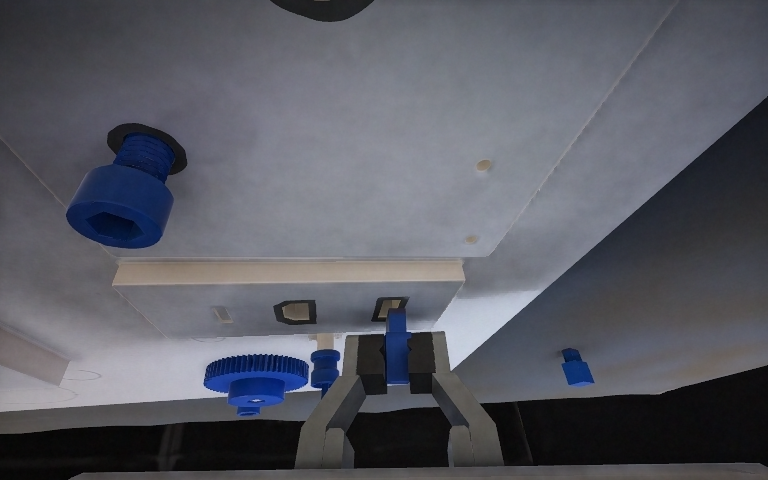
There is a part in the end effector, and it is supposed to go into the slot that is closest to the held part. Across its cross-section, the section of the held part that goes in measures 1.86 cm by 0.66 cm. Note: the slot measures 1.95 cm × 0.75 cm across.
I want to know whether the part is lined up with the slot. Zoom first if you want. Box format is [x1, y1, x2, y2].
[350, 260, 490, 400]
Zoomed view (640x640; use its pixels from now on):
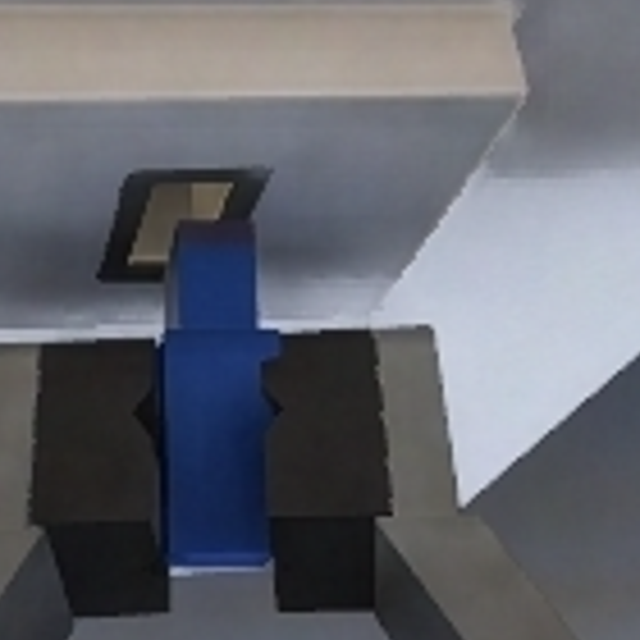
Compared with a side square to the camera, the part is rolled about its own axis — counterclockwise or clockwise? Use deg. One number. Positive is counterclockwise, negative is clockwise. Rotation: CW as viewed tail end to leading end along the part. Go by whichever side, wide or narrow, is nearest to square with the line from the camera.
-6
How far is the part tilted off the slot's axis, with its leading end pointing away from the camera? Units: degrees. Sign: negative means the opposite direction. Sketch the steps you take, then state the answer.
If it were straight, the part would be seen about 68° from end-on
It's seen about 73° from end-on
Its tail end leans 73 - 68 = 5° away from the camera, so its leading end points towards the camera
=> -5
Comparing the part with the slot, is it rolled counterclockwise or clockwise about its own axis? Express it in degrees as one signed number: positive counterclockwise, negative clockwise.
5
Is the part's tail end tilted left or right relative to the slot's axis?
left
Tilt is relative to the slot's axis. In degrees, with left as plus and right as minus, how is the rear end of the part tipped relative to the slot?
+4°
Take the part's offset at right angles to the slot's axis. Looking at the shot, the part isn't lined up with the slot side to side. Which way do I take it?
Left
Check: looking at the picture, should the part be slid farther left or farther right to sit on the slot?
Farther left
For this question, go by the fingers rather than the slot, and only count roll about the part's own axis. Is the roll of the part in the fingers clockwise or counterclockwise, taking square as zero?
clockwise
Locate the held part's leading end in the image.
[205, 252]
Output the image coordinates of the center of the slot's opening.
[178, 229]
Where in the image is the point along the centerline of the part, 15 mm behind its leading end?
[211, 423]
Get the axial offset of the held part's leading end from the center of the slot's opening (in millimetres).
1.6
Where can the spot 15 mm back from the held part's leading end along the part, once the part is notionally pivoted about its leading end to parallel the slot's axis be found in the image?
[225, 419]
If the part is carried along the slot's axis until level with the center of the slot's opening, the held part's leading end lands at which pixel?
[203, 236]
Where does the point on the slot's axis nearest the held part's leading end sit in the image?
[180, 245]
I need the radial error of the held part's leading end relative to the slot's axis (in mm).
3.2
